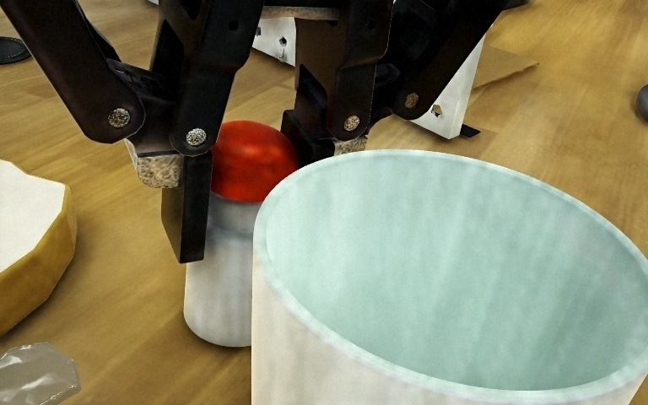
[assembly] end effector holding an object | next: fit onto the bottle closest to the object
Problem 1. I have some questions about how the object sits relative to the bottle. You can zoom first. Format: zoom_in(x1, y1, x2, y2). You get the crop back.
zoom_in(130, 100, 300, 270)
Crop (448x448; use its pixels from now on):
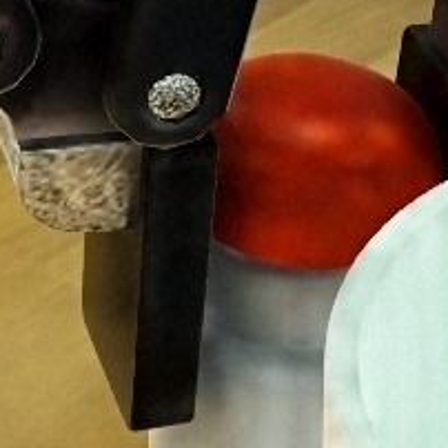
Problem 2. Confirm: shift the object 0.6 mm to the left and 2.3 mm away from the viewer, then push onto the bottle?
Not yet. Tilt the object's back end 5° to the left and 7° away from the viewer, pivoting on its leading end. Then make that move, and slide it straight on.
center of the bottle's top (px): (297, 221)
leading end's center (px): (304, 185)
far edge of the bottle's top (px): (300, 174)
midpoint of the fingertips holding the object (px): (288, 349)
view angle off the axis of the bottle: 60°
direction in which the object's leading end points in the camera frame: [-0.20, 0.76, 0.61]
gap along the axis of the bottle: 6.0 mm
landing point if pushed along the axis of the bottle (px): (302, 232)
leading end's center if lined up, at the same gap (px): (299, 175)
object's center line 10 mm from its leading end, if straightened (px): (309, 104)
